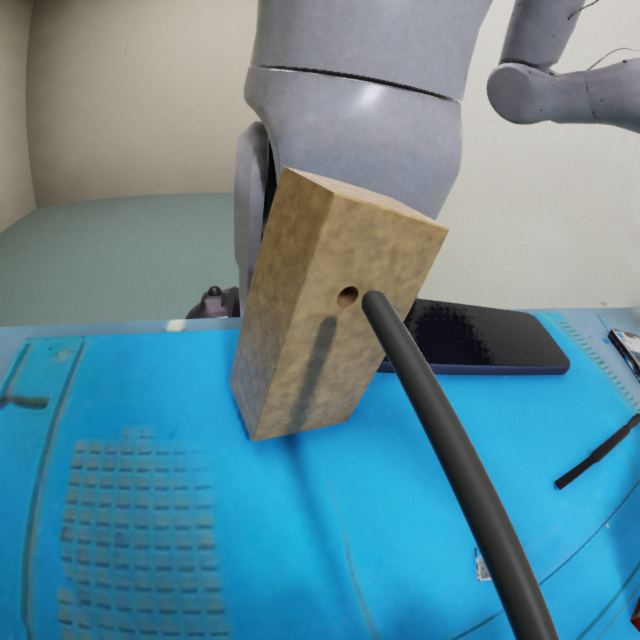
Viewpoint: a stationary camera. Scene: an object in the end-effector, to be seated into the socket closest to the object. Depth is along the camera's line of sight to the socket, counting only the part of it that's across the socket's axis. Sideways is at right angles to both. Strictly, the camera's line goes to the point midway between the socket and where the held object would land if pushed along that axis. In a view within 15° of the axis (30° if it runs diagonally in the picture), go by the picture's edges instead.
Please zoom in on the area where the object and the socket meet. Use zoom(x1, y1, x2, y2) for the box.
zoom(310, 160, 560, 410)
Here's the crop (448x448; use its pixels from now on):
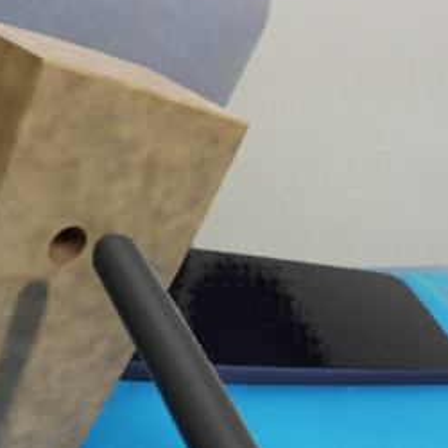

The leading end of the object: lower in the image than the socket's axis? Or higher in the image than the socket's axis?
Higher

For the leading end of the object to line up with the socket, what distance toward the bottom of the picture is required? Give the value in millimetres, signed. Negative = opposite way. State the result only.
4

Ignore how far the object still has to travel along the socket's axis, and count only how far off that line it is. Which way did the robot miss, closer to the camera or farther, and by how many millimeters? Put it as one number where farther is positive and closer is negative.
-10 mm

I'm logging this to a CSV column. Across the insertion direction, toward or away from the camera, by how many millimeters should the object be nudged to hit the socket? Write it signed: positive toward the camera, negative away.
-10

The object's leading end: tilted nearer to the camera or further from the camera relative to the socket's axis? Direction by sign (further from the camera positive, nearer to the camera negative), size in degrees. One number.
3

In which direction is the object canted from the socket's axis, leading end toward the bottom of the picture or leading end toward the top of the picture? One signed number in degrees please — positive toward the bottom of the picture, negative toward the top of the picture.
-12
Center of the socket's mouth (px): (67, 245)
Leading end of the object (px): (106, 241)
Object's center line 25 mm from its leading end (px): (194, 397)
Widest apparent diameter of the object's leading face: 40 px
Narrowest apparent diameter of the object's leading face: 26 px
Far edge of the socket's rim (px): (78, 255)
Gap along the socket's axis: 13 mm
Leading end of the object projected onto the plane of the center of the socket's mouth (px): (55, 193)
